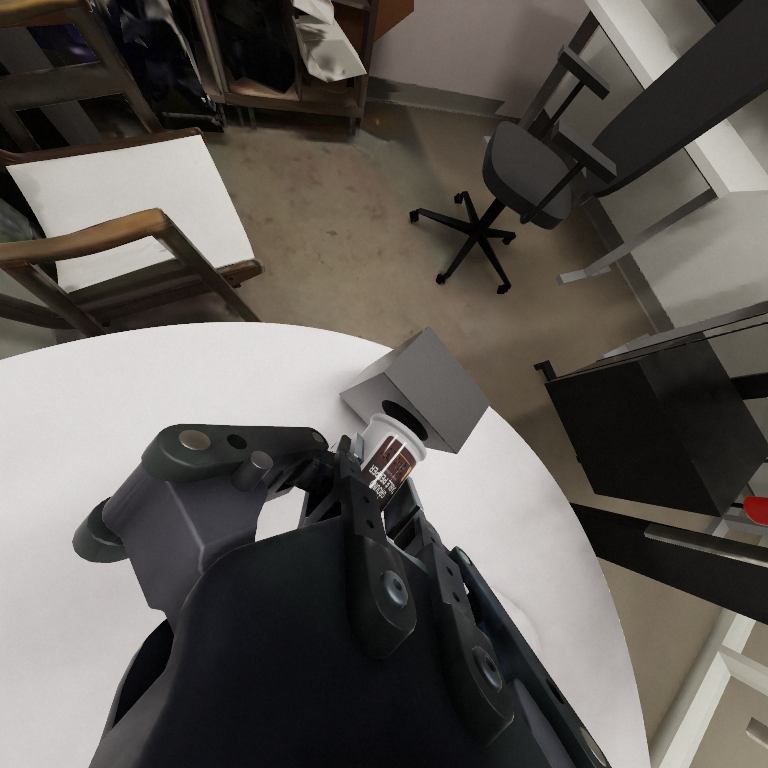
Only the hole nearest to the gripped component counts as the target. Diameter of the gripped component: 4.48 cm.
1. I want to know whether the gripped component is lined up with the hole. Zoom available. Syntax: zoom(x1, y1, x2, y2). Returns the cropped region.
zoom(350, 370, 490, 510)
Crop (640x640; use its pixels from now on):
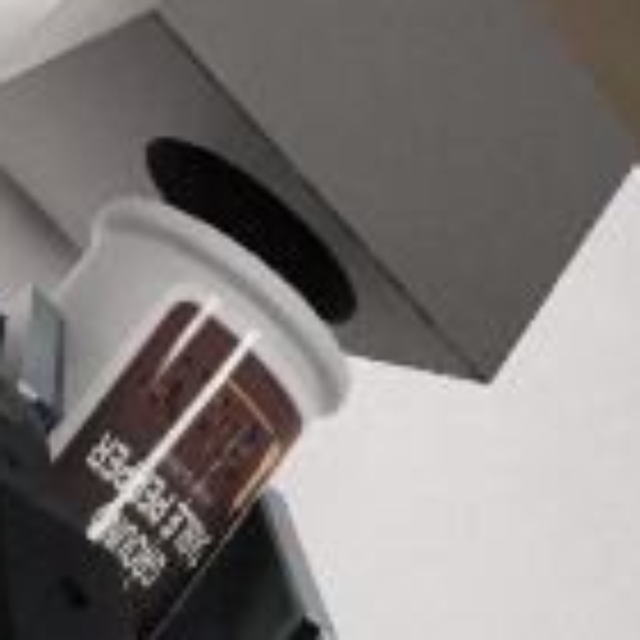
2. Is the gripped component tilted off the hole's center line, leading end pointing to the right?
No
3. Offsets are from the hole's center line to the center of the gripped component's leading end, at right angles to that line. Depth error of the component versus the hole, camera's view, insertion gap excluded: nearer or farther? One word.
nearer
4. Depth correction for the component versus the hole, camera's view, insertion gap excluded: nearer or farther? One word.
farther
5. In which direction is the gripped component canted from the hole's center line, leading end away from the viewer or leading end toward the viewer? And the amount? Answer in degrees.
Away, 4°
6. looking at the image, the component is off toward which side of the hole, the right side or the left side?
the right side
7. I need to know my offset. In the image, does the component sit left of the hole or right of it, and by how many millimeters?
Right of it, 4.1 mm
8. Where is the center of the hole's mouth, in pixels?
(245, 232)
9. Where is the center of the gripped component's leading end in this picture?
(224, 298)
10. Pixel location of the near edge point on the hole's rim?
(274, 194)
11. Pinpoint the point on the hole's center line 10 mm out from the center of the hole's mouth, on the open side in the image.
(209, 275)
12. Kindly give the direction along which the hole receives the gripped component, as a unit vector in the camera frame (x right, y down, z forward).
[0.64, -0.67, 0.37]
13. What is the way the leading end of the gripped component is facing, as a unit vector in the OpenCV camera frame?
[0.61, -0.66, 0.44]
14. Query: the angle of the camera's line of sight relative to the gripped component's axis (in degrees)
71°
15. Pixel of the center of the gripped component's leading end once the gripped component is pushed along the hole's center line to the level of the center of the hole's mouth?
(289, 219)
